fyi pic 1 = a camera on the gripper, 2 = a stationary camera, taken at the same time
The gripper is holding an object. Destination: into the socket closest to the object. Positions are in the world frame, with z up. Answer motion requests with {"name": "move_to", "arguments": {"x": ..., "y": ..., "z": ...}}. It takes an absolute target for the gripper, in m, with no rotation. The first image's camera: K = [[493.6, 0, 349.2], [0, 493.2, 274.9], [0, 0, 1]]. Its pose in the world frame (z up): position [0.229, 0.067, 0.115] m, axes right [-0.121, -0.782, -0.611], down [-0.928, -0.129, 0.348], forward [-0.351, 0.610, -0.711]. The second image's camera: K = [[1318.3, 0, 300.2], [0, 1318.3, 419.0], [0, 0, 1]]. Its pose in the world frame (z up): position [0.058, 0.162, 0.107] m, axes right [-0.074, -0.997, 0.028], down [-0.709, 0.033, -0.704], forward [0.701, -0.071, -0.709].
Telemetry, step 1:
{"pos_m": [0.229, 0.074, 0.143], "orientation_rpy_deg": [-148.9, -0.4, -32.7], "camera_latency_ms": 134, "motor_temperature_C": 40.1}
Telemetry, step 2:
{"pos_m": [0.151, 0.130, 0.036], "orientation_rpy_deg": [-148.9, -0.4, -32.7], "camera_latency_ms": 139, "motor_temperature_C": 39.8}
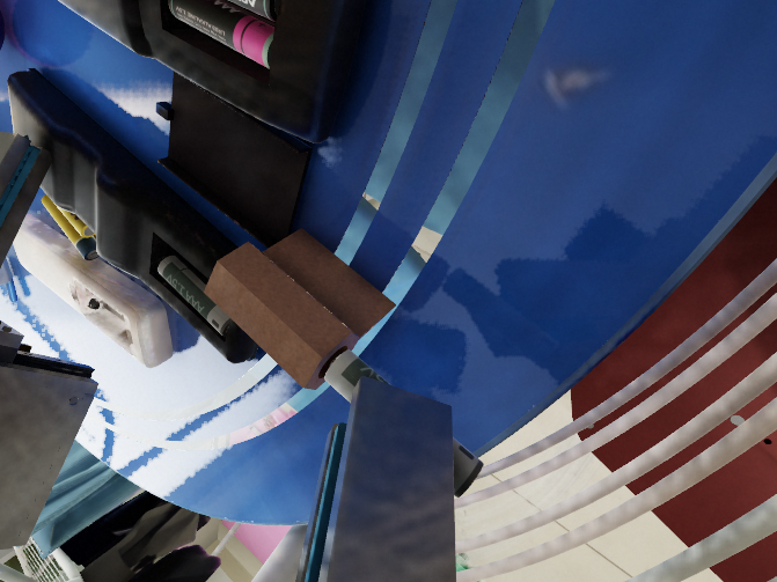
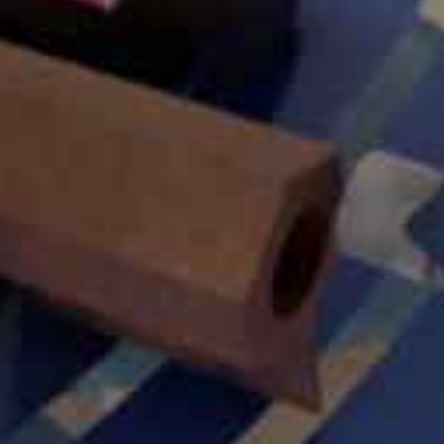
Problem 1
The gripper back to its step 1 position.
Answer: {"name": "move_to", "arguments": {"x": 0.229, "y": 0.074, "z": 0.143}}
